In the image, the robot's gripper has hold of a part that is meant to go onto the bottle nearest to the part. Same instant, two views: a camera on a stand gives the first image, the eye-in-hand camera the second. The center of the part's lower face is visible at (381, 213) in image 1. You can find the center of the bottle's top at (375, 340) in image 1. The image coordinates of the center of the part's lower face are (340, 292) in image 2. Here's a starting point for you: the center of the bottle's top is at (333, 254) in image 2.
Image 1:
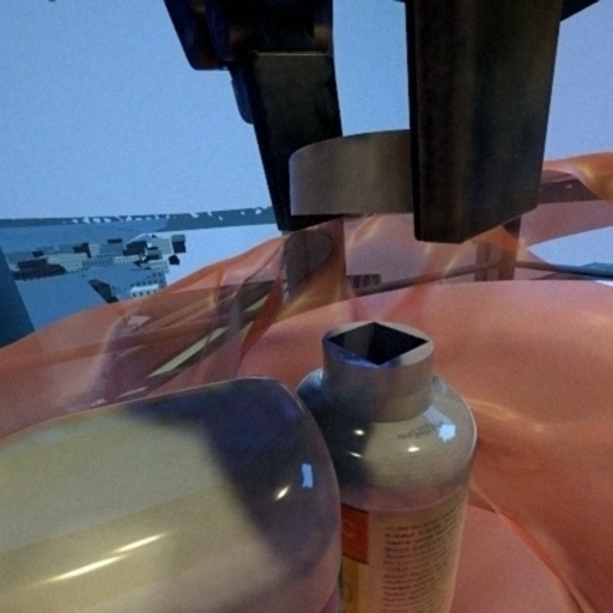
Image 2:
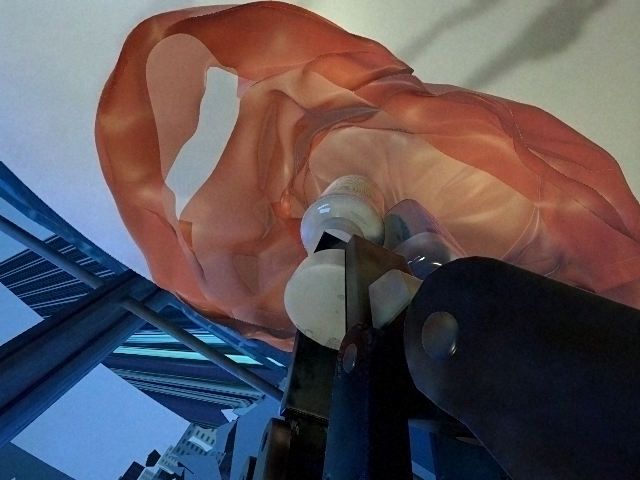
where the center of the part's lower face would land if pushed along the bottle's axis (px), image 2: (351, 249)

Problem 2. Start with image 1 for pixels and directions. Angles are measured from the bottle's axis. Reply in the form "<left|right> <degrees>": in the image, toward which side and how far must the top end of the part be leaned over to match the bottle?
left 2
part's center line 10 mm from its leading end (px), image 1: (384, 162)
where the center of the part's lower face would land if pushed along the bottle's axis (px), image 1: (379, 357)

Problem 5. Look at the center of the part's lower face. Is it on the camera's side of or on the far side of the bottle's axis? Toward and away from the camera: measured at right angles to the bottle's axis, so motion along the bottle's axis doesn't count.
camera's side

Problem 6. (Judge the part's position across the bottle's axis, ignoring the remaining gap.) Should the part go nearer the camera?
No
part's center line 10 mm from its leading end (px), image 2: (334, 310)
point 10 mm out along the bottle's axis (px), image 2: (329, 263)

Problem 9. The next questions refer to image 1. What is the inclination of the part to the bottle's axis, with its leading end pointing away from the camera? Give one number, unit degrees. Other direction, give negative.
-1
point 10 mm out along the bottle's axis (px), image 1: (375, 307)
